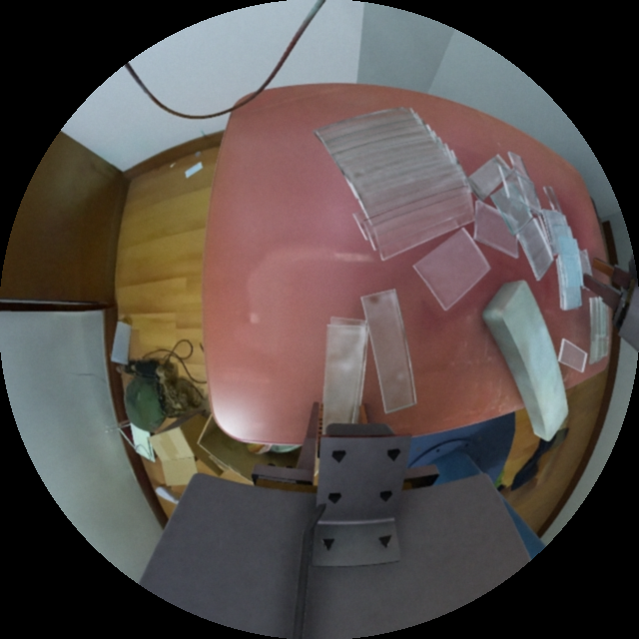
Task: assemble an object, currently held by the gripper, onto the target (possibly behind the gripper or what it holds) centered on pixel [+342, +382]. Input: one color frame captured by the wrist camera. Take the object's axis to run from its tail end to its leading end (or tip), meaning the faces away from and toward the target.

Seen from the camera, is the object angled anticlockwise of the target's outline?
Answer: Yes
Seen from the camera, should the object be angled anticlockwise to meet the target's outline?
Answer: No
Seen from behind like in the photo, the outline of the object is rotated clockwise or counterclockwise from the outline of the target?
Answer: counterclockwise
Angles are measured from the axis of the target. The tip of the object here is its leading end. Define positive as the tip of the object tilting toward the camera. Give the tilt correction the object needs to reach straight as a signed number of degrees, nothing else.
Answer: -7
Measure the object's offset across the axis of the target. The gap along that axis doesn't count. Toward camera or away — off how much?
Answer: 4.4 mm away from the camera.
